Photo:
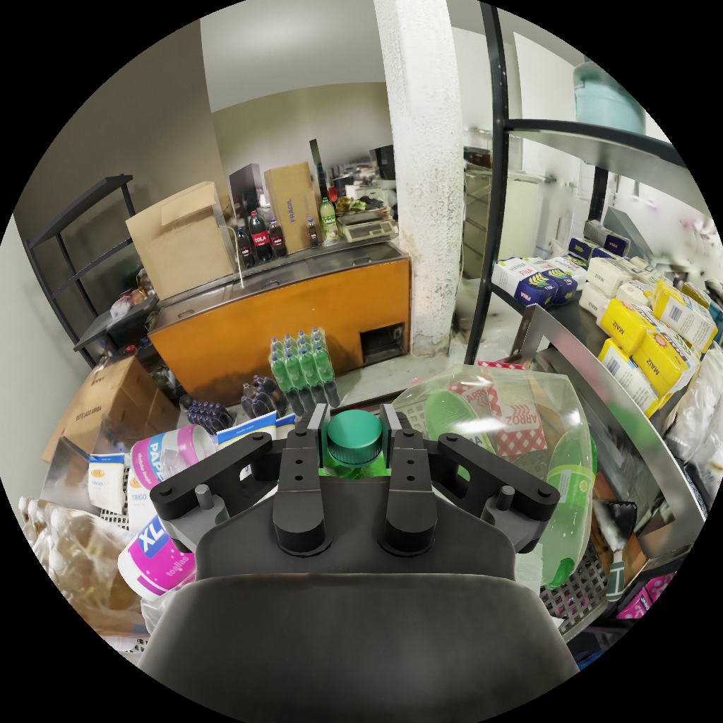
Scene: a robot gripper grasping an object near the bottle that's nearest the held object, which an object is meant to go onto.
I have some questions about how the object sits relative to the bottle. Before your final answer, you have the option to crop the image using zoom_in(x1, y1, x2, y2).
zoom_in(310, 360, 450, 500)
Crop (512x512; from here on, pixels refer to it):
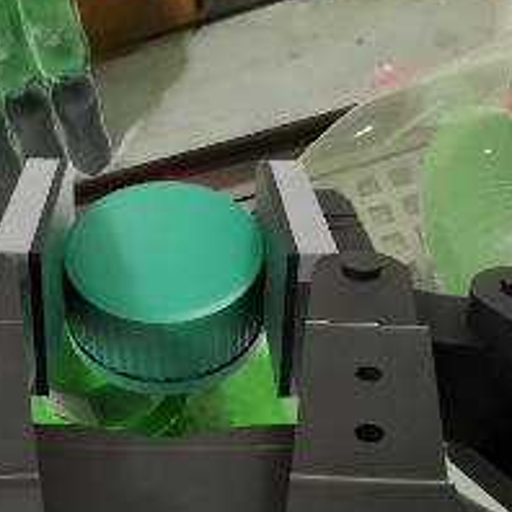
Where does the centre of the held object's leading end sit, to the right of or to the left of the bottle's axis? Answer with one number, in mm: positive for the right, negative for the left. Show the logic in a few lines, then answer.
Leading end at (166, 316), bottle at (88, 328)
Gap along the axis ≈ 5.8 mm
Pushed straight on, it lands at (170, 332)
Its miss has a component of 76.4 px to the right
Scale that way ≈ 6.05 px/mm
Offset = 76.4 / 6.05 = 12.6 mm
Answer: 12.6
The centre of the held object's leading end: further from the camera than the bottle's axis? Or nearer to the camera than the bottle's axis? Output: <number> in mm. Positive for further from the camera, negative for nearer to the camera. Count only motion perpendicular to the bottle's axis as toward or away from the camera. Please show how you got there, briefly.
Leading end at (166, 316), bottle at (88, 328)
Gap along the axis ≈ 5.8 mm
Pushed straight on, it lands at (170, 332)
Its miss has a component of 29.1 px nearer to the camera
Scale that way ≈ 5.26 px/mm
Offset = 29.1 / 5.26 = 5.5 mm
Answer: -5.5
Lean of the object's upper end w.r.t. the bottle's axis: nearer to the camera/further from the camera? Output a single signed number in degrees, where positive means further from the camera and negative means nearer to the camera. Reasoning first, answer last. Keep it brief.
Leading end at (166, 316)
10 mm back along its center line: (164, 273)
If it were straight, that would be at (157, 285)
The difference has a component of 10.0 px further from the camera
At about 5.63 px/mm, that's 10.0 / 5.63 = 1.8 mm
Its upper end leans asin(1.8 / 10) = 10° that way, so its leading end points nearer to the camera
Answer: 10
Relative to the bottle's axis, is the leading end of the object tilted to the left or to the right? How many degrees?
Left, 9°
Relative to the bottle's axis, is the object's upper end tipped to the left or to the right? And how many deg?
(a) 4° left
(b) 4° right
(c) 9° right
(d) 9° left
c
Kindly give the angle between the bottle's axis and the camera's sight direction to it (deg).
30°
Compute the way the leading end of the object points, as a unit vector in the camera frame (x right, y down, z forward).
[0.01, 0.86, 0.51]
